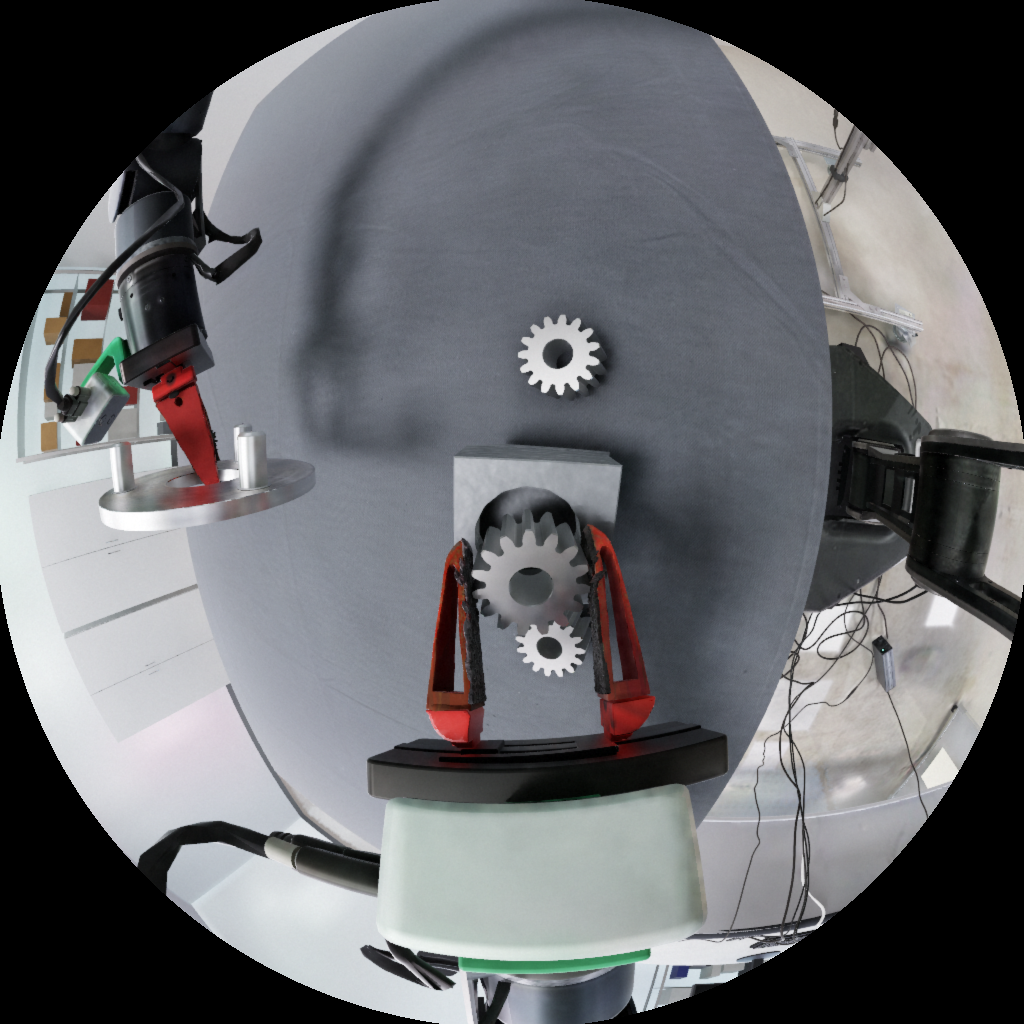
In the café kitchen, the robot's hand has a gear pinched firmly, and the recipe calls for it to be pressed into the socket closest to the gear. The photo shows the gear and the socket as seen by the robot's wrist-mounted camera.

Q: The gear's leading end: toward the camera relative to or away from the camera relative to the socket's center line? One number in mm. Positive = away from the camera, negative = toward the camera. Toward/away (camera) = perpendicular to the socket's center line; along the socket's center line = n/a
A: 8.1
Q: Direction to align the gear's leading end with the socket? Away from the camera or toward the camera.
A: toward
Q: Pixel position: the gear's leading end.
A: [529, 558]
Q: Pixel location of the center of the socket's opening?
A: [527, 538]
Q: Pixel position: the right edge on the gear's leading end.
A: [580, 556]
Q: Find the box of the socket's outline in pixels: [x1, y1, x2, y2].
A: [475, 486, 581, 585]
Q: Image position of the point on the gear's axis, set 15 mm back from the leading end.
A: [530, 574]
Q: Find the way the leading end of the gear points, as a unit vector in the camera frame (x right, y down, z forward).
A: [0.02, -0.28, 0.96]
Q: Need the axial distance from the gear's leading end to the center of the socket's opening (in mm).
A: 1.7 mm
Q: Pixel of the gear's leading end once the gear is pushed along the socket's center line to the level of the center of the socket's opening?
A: [529, 556]
